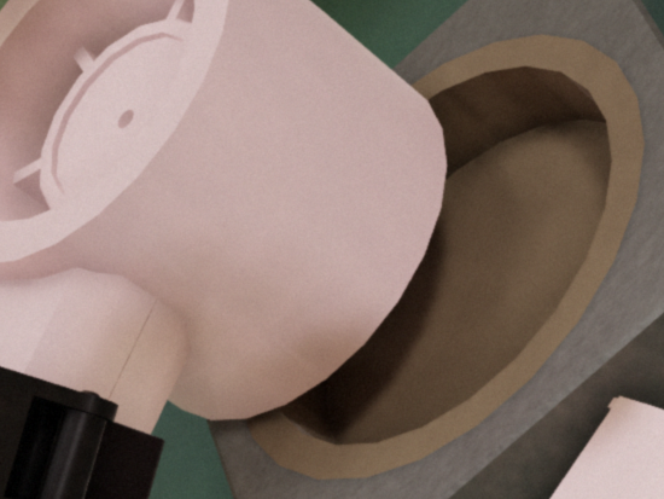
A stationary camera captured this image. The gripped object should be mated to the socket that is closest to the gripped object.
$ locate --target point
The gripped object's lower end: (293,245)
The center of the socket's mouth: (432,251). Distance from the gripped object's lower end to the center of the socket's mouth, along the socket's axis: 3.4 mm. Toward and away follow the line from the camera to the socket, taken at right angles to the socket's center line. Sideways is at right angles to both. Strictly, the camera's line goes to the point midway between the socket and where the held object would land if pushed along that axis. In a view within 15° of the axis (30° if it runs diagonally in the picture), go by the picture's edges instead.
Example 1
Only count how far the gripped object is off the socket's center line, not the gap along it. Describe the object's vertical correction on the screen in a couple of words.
Move it up
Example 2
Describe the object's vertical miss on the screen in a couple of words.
Too far down
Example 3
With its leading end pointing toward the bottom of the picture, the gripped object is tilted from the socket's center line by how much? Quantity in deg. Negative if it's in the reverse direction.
-2
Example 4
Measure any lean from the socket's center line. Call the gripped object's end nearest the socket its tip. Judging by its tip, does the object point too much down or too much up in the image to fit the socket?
up
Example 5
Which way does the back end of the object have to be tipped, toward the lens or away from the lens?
Away from the lens
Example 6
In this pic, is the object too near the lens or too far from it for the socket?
Too far
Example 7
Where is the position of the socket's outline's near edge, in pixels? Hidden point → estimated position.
(537,334)
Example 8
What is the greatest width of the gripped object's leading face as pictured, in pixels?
395
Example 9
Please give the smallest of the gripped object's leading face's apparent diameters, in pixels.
223
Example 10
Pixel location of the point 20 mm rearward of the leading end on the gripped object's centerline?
(204,178)
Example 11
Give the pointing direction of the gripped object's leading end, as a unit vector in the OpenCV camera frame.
[0.64, 0.49, 0.59]
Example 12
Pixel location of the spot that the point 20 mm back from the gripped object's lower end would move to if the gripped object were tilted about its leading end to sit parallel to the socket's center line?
(205,173)
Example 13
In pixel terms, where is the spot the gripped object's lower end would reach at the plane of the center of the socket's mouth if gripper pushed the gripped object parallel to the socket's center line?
(308,257)
